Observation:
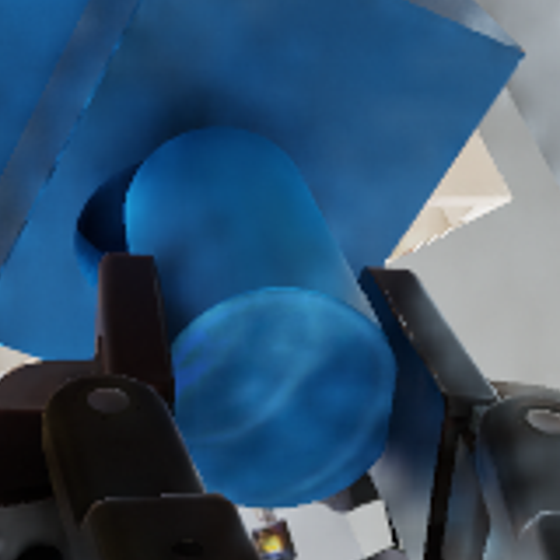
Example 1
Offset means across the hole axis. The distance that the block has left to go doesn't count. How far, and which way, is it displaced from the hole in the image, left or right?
9.0 mm right

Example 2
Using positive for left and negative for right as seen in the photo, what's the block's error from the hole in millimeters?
-9.0 mm

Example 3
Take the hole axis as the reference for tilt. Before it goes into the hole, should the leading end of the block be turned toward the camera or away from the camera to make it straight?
toward

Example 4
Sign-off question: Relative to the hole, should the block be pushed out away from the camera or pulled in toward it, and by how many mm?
Out away from the camera, 5.6 mm

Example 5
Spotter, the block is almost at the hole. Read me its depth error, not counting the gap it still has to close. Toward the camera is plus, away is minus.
+5.6 mm

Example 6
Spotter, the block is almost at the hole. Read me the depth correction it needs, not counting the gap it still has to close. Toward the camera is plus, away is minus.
-5.6 mm
